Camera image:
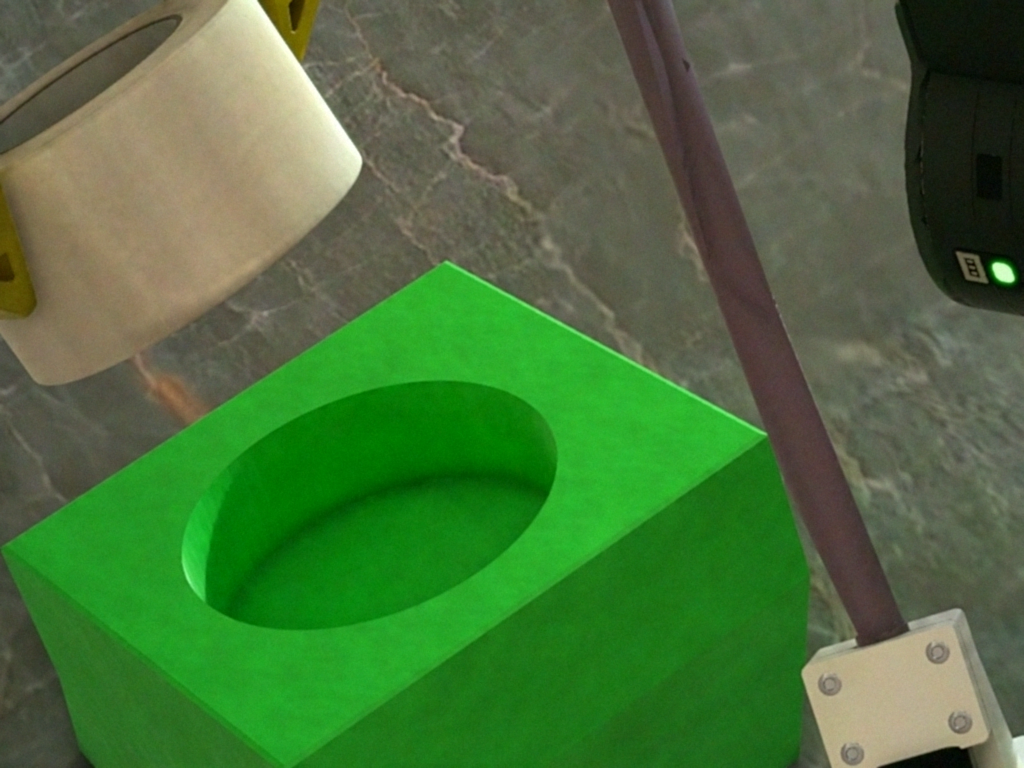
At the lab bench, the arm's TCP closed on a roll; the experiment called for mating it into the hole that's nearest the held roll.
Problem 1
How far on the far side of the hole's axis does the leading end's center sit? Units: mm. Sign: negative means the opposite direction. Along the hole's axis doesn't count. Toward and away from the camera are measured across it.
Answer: 17
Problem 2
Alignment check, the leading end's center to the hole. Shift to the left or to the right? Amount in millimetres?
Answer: Right, 12 mm
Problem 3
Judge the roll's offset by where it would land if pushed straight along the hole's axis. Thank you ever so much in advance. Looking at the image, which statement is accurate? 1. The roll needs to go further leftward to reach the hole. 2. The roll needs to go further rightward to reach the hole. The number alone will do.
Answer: 2
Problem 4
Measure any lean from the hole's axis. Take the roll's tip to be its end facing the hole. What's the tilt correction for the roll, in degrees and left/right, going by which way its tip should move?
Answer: 13° left
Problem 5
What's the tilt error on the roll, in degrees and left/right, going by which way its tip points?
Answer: 13° right
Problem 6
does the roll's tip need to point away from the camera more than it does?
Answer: yes
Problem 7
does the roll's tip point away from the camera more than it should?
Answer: no
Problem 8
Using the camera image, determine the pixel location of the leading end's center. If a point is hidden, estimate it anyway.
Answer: (197, 267)
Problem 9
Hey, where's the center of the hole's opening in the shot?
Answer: (368, 500)
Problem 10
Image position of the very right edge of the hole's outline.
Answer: (550, 428)
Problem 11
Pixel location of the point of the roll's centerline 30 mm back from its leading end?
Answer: (96, 121)
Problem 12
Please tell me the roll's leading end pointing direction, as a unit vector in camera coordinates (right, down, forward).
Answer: [0.53, 0.80, 0.28]
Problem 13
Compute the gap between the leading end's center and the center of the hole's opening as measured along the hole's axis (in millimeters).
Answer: 45 mm
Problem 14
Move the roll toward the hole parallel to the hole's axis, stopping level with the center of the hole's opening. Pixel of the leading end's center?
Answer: (281, 476)
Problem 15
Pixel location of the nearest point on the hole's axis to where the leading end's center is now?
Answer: (286, 287)
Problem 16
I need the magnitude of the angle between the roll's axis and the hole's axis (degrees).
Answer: 21 deg
